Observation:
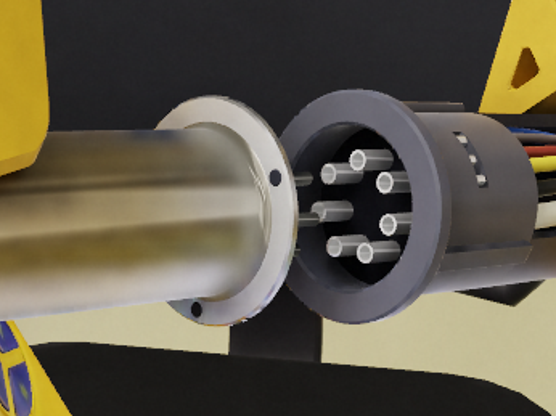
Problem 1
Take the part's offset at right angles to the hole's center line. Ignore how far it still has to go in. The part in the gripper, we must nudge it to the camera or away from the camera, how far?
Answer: To the camera, 8.2 mm.
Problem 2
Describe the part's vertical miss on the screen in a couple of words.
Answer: Too far up
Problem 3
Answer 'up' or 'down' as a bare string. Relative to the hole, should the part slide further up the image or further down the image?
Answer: down
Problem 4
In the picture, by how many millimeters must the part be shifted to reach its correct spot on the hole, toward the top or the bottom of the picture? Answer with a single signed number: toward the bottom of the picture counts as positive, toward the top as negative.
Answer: +0.6 mm
